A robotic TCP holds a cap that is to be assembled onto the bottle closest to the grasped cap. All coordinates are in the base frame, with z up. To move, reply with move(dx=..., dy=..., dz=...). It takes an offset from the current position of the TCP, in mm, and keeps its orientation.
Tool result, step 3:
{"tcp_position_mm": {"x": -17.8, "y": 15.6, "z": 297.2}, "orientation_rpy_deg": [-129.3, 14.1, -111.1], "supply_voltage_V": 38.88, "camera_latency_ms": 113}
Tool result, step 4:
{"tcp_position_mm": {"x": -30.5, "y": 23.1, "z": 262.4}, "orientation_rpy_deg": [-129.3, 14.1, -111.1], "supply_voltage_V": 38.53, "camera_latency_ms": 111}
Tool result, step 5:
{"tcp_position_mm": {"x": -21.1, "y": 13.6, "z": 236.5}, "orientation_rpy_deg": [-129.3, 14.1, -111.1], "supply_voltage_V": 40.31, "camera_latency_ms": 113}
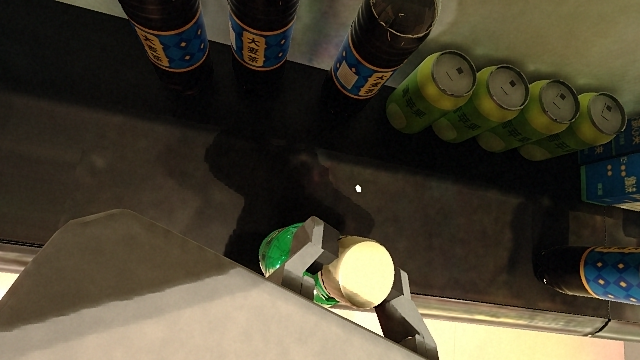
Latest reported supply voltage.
40.31 V

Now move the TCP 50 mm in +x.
move(dx=50.0, dy=0.0, dz=0.0)

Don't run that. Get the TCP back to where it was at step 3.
move(dx=3.3, dy=2.0, dz=60.7)
